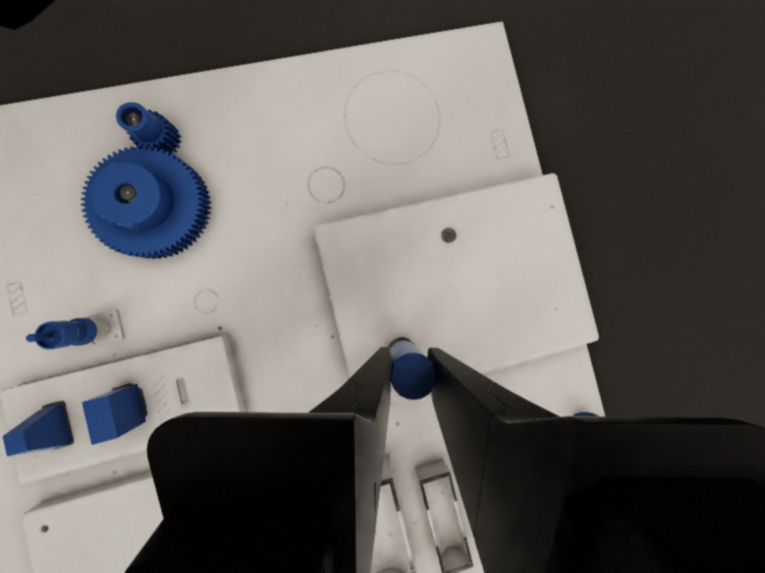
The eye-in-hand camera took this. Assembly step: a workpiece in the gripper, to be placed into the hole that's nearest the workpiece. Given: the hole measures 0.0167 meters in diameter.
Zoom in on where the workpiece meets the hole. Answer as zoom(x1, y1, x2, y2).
zoom(350, 310, 460, 420)
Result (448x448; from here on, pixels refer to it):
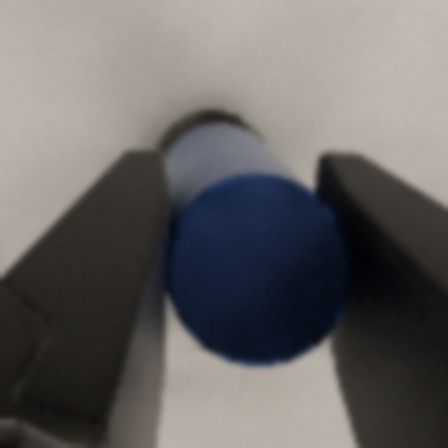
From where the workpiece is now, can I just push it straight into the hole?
No. Swing the workpiece's rear end 5° right and 5° down in the image, pivoting on its leading end. Then push it straight in.
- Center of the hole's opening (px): (211, 171)
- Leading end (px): (219, 184)
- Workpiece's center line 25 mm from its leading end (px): (234, 217)
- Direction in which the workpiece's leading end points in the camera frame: [0.02, 0.12, 0.99]
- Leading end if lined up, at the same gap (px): (219, 183)
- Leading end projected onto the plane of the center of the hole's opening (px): (211, 171)
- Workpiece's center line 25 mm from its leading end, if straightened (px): (254, 237)
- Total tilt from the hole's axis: 7°
